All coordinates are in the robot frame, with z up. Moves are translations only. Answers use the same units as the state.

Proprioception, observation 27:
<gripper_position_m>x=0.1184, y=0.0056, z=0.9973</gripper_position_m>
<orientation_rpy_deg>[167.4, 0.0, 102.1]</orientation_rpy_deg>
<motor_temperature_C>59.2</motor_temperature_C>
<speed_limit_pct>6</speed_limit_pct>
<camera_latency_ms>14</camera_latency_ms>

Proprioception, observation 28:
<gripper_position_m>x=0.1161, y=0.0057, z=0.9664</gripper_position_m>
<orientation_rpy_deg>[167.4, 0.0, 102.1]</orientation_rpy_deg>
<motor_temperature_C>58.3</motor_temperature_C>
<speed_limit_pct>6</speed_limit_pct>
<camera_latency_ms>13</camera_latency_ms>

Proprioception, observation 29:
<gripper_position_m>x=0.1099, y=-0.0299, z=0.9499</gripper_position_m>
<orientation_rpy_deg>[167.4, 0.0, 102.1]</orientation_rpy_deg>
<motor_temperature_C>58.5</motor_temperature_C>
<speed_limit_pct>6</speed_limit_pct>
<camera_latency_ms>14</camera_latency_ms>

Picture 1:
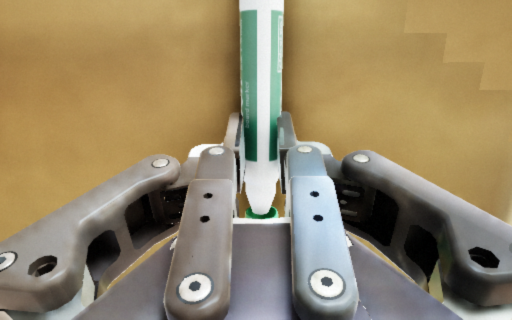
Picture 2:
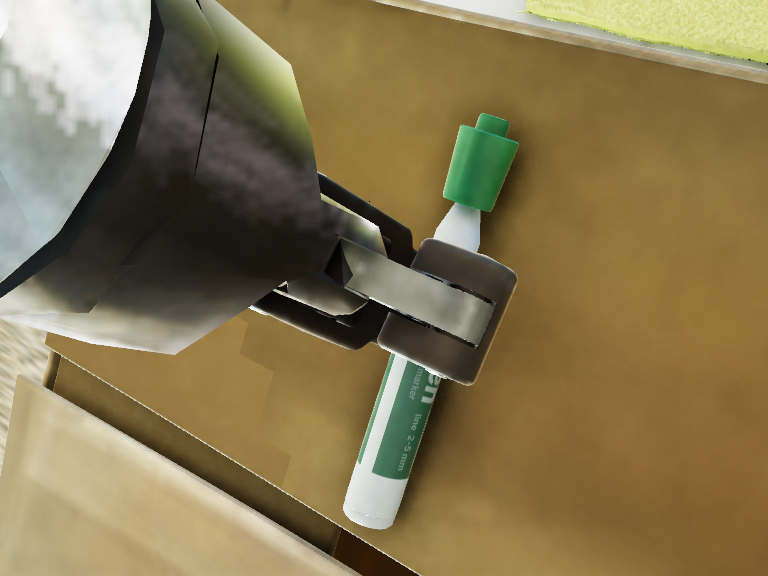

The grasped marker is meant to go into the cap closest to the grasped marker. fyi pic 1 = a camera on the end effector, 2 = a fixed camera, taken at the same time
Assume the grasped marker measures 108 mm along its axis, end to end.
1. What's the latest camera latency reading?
14 ms

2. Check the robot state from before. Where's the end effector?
x=0.1099, y=-0.0299, z=0.9499
